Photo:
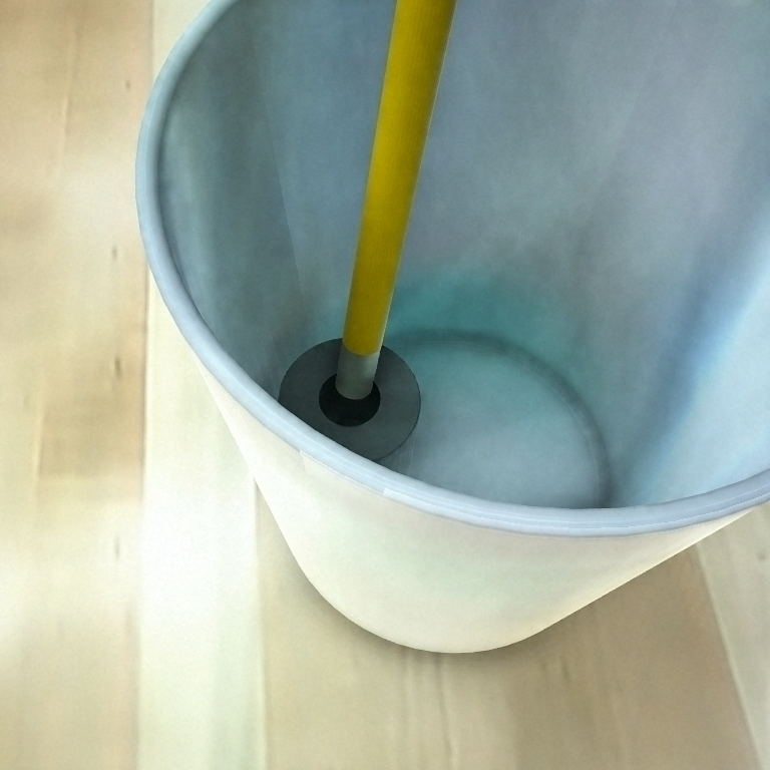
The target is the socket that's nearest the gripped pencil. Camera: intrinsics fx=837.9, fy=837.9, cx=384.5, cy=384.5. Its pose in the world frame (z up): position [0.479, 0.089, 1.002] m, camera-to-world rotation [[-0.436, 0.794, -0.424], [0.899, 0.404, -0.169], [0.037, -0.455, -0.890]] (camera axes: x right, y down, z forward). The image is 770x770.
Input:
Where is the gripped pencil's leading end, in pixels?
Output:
(352, 390)
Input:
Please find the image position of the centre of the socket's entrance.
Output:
(349, 398)
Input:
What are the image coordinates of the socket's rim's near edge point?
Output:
(349, 426)
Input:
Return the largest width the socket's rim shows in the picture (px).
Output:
62
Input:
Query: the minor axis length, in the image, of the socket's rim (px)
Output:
55
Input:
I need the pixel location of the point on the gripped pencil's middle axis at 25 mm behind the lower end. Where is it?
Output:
(369, 301)
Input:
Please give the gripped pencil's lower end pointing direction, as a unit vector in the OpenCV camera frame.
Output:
[-0.15, 0.61, 0.78]
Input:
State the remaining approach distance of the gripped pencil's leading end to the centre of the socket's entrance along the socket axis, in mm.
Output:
3.6 mm
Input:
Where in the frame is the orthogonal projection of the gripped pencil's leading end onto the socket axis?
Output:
(349, 390)
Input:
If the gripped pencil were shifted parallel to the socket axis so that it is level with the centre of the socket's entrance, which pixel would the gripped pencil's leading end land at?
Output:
(352, 399)
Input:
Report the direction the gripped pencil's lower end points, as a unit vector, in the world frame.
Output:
[0.22, -0.02, -0.98]
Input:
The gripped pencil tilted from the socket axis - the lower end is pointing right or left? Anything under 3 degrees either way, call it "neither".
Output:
Left
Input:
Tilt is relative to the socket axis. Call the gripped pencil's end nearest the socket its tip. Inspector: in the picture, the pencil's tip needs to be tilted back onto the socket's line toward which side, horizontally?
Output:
Right
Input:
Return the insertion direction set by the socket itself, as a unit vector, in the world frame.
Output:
[0.00, 0.00, -1.00]
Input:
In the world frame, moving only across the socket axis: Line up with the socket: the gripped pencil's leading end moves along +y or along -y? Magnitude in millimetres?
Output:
0.6 mm -y
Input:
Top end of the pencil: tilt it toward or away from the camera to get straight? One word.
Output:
toward
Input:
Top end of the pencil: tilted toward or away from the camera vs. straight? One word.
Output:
away
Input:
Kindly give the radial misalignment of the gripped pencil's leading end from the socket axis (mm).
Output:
0.6
